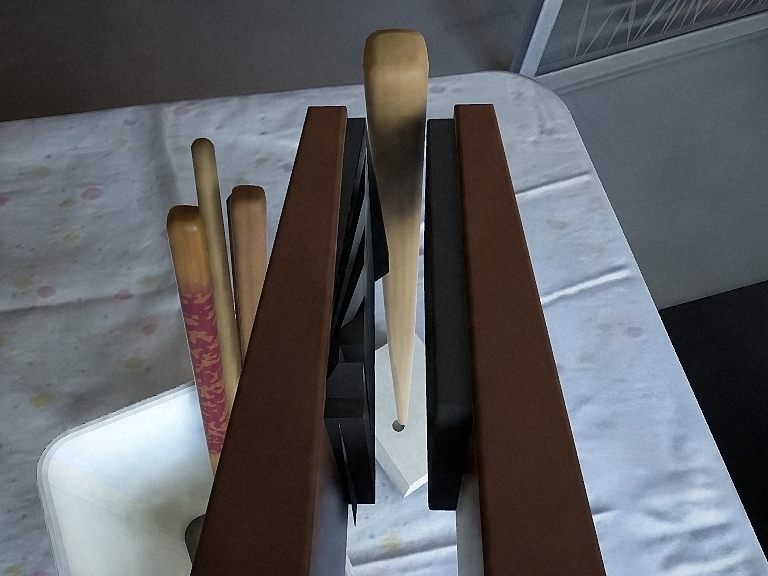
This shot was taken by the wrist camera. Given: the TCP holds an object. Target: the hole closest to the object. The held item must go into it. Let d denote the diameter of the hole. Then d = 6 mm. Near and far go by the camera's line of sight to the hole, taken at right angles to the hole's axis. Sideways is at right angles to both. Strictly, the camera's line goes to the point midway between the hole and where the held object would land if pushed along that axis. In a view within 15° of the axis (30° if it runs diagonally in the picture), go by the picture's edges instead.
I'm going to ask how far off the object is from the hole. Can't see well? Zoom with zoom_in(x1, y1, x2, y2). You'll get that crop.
zoom_in(340, 370, 440, 470)
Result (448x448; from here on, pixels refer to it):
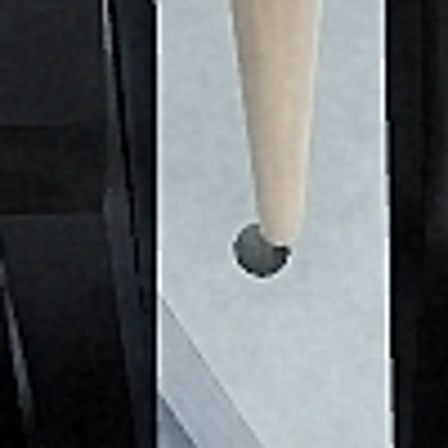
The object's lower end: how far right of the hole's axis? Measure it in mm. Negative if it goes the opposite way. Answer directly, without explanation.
1.0
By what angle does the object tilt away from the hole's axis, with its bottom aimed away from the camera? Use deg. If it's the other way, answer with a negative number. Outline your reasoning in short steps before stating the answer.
If it were straight, the object would be seen about 16° from end-on
It's seen about 9° from end-on
Its back end leans 16 - 9 = 7° toward the camera, so its bottom points away from the camera
=> 7
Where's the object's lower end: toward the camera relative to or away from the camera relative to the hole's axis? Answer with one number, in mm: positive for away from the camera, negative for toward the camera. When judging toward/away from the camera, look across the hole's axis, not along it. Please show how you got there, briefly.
Bottom at [280, 225], hole at [261, 249]
Gap along the axis ≈ 15.7 mm
Pushed straight in, it lands at [266, 264]
Its miss has a component of 12.3 px toward the camera
Scale that way ≈ 9.18 px/mm
Offset = 12.3 / 9.18 = 1.3 mm
=> -1.3
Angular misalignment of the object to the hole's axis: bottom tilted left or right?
Right
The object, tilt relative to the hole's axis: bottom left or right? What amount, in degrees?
3° right
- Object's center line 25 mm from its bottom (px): [279, 183]
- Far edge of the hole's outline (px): [271, 223]
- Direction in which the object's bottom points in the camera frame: [0.03, 0.35, 0.94]
